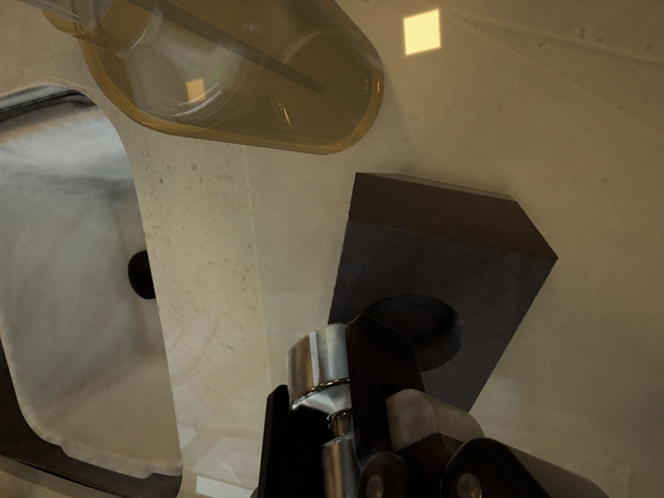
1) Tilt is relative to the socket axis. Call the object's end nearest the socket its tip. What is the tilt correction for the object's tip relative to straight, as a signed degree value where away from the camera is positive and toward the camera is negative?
+13°
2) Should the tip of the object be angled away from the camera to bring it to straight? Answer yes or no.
yes
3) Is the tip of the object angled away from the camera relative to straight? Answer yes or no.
no
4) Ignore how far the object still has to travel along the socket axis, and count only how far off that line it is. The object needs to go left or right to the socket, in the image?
Right
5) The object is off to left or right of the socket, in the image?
Left
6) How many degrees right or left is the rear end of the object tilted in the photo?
13° right.
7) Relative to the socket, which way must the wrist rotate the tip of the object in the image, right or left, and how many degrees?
Right, 13 degrees
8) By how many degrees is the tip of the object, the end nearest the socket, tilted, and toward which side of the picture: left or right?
13° to the left
